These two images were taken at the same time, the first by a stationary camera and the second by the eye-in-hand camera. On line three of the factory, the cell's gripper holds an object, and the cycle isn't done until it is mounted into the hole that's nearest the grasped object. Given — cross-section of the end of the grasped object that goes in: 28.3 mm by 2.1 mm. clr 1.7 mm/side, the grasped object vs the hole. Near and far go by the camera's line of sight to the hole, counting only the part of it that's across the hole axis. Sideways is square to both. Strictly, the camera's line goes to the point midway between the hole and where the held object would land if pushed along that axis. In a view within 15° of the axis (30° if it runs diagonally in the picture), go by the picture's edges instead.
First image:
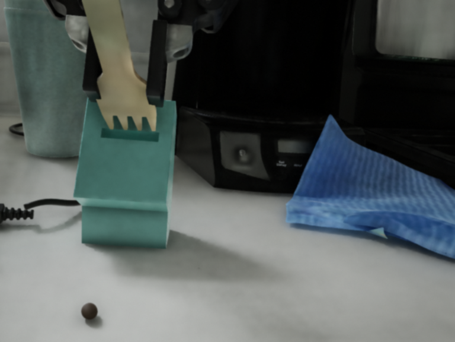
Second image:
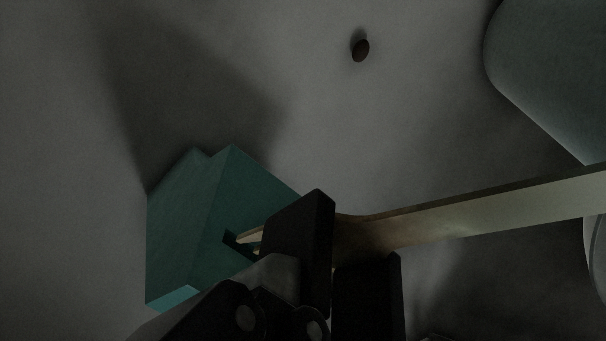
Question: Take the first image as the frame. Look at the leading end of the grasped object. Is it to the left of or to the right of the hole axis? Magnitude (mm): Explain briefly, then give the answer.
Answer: Leading end at (132, 128), hole at (130, 135)
Gap along the axis ≈ 5.0 mm
Pushed straight in, it lands at (133, 131)
Its miss has a component of 4.7 px right
Scale that way ≈ 1.83 px/mm
Offset = 4.7 / 1.83 = 2.6 mm
=> right, 2.6 mm

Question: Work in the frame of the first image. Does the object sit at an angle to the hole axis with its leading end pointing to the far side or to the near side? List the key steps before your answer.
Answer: Leading end at (132, 128)
50 mm back along its center line: (118, 71)
If it were straight, that would be at (120, 89)
The difference has a component of 18.6 px to the far side
At about 2.03 px/mm, that's 18.6 / 2.03 = 9.2 mm
Its back end leans asin(9.2 / 50) = 11° that way, so its leading end points to the near side
=> near side
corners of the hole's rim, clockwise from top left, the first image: (101, 128), (159, 132), (158, 142), (100, 137)
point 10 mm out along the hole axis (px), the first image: (127, 128)
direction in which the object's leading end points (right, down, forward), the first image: [-0.04, 0.44, 0.90]
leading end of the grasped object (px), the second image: (263, 256)
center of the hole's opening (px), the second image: (259, 258)
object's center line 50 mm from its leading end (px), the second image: (382, 232)
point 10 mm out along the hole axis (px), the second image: (279, 248)
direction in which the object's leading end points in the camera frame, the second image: [-0.69, 0.23, 0.69]
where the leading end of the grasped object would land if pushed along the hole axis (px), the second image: (254, 260)

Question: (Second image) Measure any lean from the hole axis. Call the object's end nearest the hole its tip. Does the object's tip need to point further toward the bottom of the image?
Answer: Yes

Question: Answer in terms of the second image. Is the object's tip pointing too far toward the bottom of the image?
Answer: No
